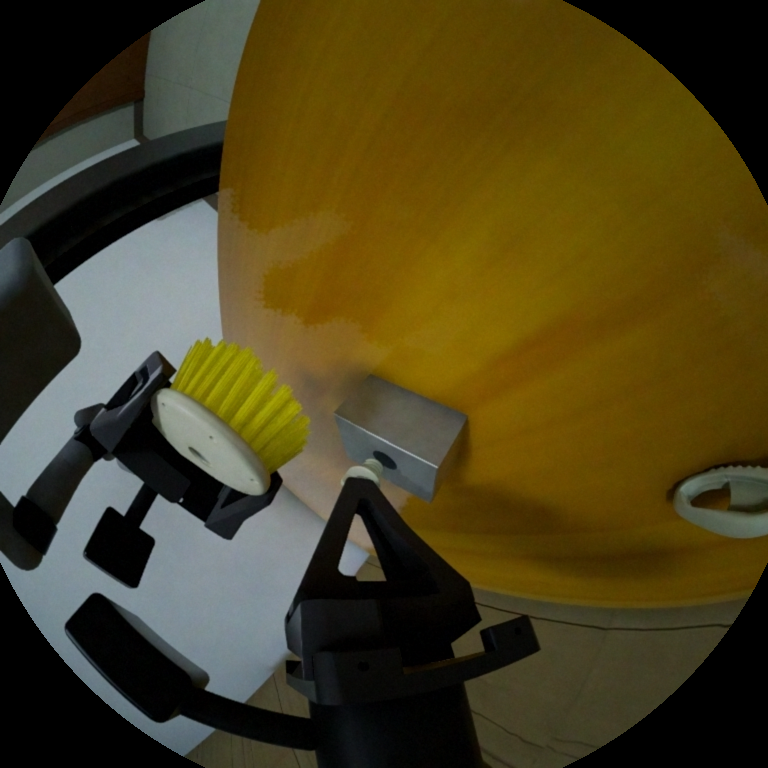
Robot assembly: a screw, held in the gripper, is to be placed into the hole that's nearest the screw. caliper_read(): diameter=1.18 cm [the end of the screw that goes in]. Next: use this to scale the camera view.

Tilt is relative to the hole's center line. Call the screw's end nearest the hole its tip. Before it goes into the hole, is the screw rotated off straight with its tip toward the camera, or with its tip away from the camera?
It's rotated with its tip away from the camera.
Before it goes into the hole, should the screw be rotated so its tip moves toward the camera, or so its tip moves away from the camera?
It should be rotated so its tip moves toward the camera.
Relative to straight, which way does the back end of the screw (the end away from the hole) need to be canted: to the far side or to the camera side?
Far side
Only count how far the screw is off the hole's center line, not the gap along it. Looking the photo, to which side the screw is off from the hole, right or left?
Left
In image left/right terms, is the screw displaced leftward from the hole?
Yes
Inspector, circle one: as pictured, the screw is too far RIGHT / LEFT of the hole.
Left
